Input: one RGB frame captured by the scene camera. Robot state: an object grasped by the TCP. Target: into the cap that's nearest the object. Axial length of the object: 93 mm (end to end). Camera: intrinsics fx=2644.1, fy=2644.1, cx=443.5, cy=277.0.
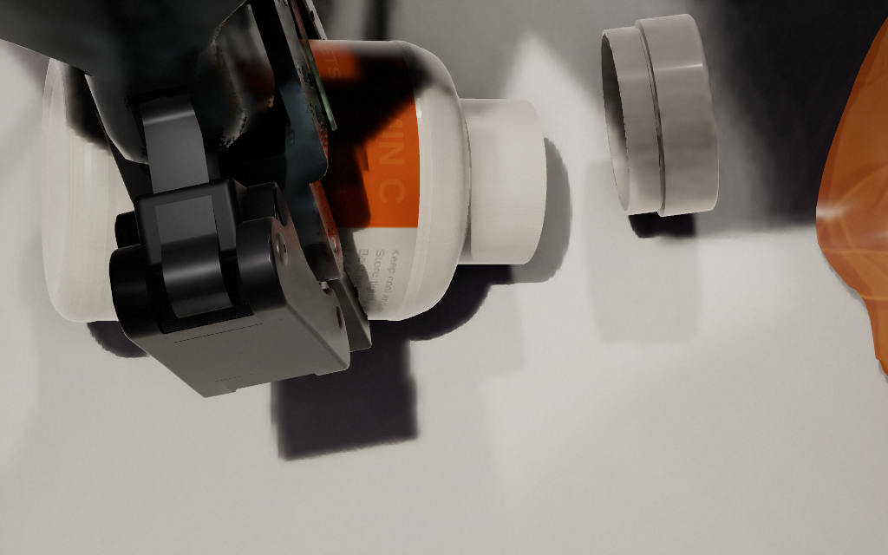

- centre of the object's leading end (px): x=522, y=181
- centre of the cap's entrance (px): x=615, y=122
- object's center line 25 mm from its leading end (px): x=400, y=180
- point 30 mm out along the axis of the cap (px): x=465, y=141
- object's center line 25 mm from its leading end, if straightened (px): x=398, y=197
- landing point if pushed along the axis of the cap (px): x=620, y=169
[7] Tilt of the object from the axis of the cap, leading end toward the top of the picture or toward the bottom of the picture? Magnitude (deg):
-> down, 8°
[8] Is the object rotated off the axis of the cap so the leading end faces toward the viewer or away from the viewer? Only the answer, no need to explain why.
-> away
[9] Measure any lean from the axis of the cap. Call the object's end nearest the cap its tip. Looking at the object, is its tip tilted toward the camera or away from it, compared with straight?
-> away
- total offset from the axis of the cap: 0.0094 m
